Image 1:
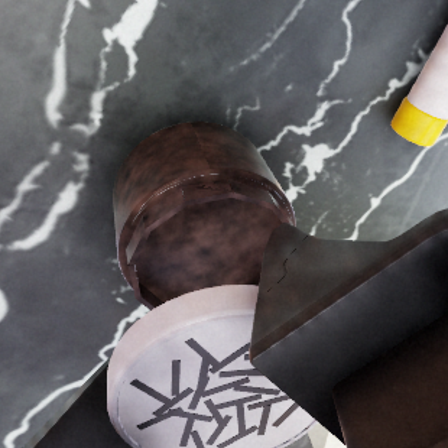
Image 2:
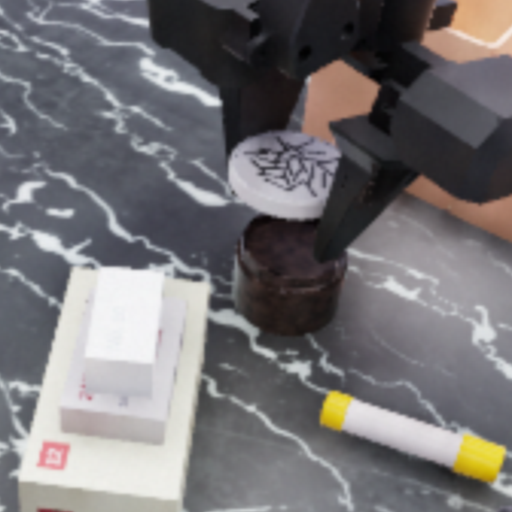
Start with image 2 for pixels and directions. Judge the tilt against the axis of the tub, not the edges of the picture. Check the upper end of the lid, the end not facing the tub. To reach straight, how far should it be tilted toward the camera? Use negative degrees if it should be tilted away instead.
5°
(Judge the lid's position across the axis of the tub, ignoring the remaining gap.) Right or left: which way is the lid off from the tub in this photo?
It's off to the left.
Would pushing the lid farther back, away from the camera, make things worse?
Yes
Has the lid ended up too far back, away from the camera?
Yes
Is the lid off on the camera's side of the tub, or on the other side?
the other side
